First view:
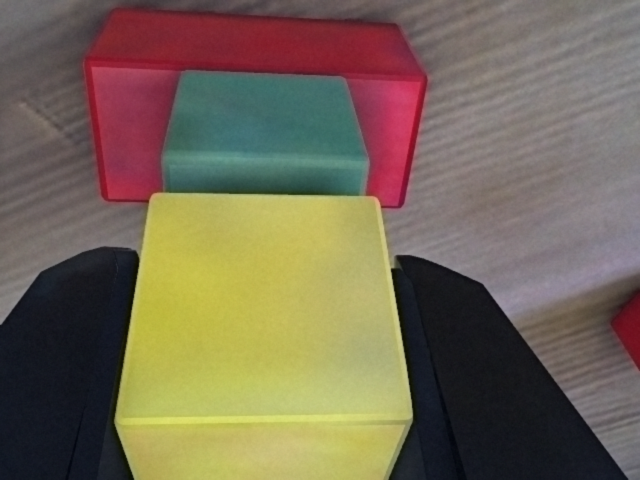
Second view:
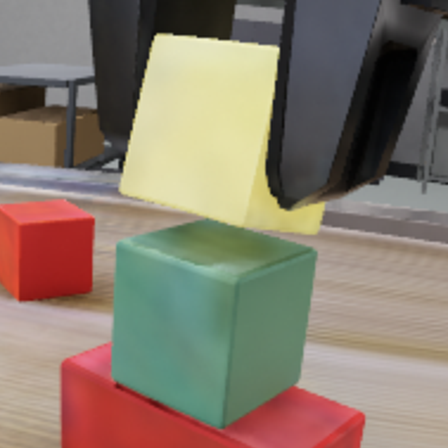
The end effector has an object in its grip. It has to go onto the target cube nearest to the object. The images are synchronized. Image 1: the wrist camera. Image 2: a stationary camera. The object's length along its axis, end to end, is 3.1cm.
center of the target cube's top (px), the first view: (264,242)
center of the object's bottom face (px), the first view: (264,263)
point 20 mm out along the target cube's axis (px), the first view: (267,338)
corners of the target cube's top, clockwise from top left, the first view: (158,153), (372,159), (350,314), (171,314)
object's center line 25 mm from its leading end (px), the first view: (265,431)
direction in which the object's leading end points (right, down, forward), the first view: [-0.06, -0.76, 0.65]
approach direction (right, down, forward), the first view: [-0.08, -0.60, 0.80]
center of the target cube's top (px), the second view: (219,243)
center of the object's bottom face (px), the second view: (220,214)
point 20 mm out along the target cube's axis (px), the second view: (229,141)
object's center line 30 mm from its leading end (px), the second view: (256,62)
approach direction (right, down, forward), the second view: [-0.10, 0.94, 0.31]
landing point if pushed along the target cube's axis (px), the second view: (218,243)
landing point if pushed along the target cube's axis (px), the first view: (264,239)
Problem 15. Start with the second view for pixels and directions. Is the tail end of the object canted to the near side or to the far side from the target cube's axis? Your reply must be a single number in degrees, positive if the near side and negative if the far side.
-10
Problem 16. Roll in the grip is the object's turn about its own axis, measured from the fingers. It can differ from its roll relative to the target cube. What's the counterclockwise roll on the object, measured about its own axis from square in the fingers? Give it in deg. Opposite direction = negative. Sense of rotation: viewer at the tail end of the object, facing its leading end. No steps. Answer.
0
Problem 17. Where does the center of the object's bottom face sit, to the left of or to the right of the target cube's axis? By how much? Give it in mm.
left, 0.3 mm
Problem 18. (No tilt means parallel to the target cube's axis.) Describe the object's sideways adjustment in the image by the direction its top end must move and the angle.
Left, 7°
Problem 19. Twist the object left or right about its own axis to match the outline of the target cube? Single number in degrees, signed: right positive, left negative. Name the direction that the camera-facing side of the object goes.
-1
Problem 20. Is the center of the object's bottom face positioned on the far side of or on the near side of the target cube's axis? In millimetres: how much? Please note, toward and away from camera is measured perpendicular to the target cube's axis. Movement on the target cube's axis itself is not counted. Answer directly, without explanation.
near side, 0.6 mm
